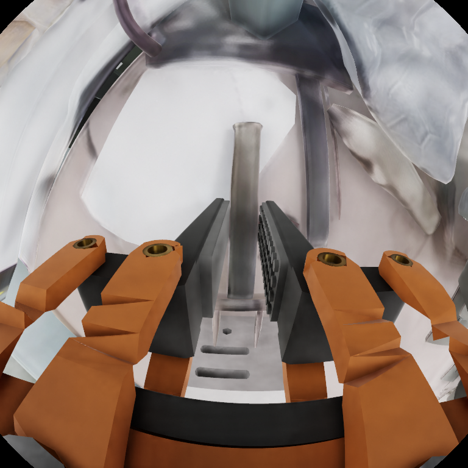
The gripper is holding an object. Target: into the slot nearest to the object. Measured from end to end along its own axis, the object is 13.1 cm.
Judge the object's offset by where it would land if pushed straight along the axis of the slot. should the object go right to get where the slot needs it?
no

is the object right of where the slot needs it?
yes

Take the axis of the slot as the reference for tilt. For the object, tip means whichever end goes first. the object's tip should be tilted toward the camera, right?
no
